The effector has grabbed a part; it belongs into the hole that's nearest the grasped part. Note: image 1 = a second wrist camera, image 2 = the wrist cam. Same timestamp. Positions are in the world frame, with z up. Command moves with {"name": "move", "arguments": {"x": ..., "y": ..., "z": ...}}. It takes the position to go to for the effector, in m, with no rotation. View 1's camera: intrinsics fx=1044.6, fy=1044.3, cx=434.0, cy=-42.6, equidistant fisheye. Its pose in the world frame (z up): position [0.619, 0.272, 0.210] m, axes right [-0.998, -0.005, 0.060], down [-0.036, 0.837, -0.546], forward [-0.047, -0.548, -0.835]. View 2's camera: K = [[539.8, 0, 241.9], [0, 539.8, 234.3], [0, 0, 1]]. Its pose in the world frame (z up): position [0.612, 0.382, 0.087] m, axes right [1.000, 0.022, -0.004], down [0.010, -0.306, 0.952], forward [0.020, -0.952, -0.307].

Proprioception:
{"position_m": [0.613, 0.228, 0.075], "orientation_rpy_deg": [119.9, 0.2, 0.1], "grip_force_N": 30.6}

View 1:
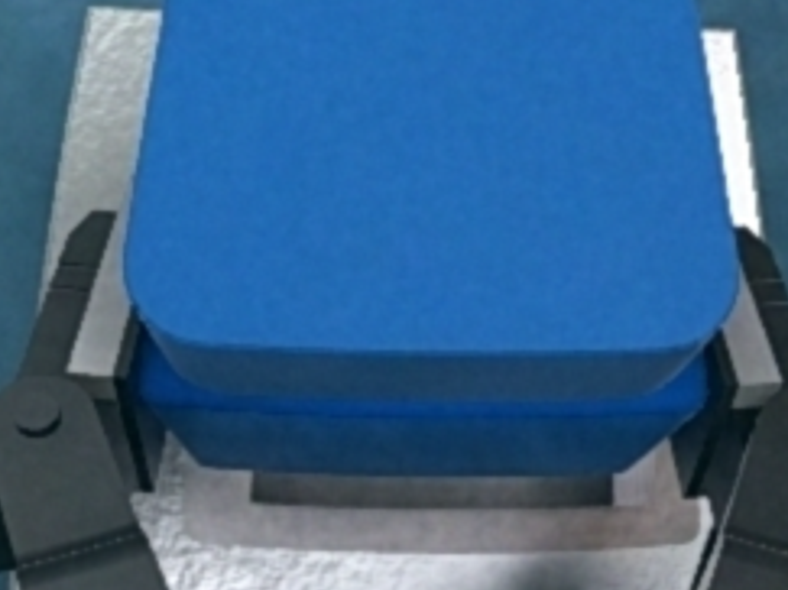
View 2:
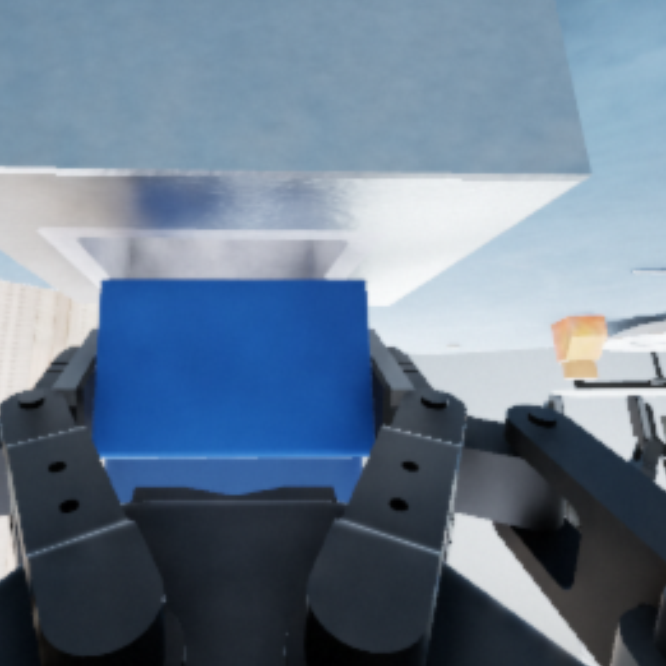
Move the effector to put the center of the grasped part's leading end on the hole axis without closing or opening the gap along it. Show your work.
Now at [0.613, 0.228, 0.075]
Move by [-0.005, 0.004, 0.000]
x: 0.613 - 0.005 = 0.608
y: 0.228 + 0.004 = 0.232
z: 0.075 + 0.000 = 0.075
Answer: {"name": "move", "arguments": {"x": 0.608, "y": 0.232, "z": 0.075}}
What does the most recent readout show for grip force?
30.6 N
